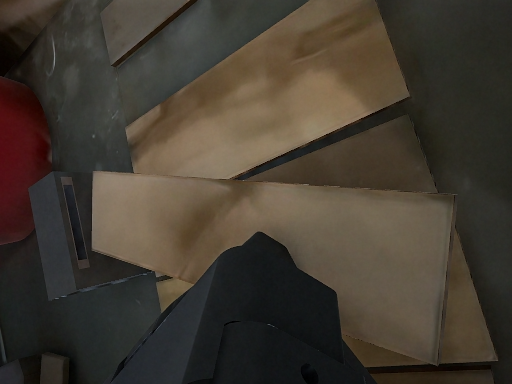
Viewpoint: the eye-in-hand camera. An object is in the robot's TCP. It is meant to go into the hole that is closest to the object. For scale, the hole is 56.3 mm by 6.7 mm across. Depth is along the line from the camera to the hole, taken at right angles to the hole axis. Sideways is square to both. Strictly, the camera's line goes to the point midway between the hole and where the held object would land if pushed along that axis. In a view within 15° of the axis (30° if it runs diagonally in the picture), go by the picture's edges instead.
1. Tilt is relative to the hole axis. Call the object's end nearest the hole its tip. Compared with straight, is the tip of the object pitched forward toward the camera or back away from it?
The tip is pitched back away from the camera.

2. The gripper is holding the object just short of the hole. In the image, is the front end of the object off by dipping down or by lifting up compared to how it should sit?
up
